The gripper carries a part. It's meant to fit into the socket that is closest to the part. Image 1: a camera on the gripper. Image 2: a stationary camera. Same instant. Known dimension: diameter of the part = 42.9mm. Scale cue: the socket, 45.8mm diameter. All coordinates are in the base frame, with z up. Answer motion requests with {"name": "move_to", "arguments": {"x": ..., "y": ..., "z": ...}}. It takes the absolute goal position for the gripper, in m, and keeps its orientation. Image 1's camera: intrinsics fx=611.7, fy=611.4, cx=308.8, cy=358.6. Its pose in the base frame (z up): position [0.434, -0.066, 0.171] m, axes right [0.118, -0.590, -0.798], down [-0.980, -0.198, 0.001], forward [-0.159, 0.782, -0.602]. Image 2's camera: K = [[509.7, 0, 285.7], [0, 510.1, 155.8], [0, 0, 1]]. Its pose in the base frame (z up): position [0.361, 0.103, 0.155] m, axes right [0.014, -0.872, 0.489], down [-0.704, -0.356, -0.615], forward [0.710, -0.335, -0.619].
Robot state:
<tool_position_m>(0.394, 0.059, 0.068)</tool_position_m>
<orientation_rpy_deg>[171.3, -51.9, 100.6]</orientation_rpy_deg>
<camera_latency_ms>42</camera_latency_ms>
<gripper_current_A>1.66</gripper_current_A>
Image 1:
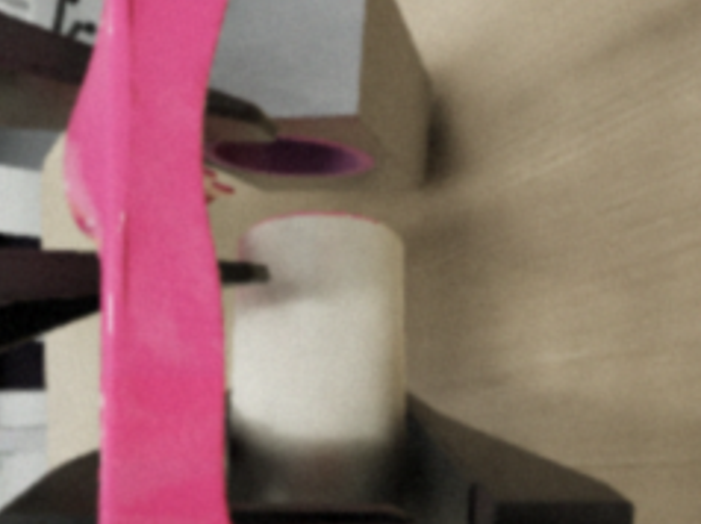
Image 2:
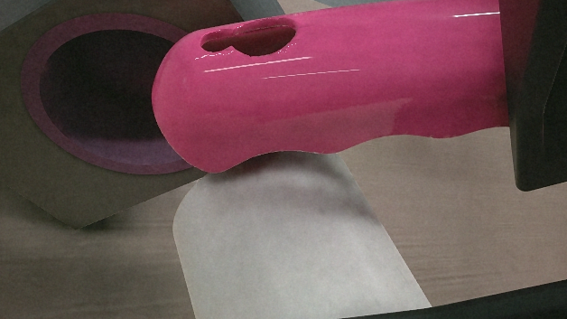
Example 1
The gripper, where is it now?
(0.394, 0.059, 0.068)
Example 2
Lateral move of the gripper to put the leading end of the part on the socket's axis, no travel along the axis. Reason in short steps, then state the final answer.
Now at (0.394, 0.059, 0.068)
Move by (-0.003, 0.032, -0.009)
x: 0.394 - 0.003 = 0.391
y: 0.059 + 0.032 = 0.091
z: 0.068 - 0.009 = 0.059
So: {"name": "move_to", "arguments": {"x": 0.391, "y": 0.091, "z": 0.059}}
